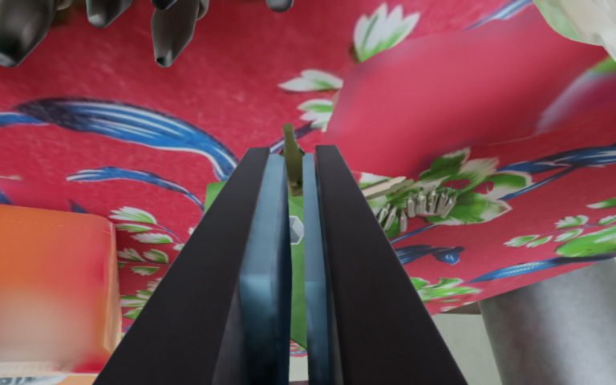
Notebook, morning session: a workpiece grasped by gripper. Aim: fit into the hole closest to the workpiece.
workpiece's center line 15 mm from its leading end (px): (292, 156)

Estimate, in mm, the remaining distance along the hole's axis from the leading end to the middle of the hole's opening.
Hard to tell from nearly end-on: probably 28 to 40 mm. A look from the side would settle it.

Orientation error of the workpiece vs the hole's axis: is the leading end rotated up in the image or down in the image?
down
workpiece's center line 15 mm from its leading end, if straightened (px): (305, 165)

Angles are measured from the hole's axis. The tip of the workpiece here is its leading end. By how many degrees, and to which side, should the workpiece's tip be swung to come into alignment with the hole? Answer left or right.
9 degrees, left

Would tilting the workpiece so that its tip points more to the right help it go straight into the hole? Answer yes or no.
no
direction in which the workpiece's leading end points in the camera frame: [0.04, 0.40, 0.91]

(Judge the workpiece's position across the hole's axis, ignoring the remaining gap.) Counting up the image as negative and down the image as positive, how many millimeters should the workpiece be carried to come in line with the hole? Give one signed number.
+2.9 mm

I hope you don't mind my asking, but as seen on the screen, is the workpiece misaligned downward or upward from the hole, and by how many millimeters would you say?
Upward, 2.9 mm
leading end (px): (297, 189)
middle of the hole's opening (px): (287, 229)
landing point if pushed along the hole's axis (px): (287, 220)
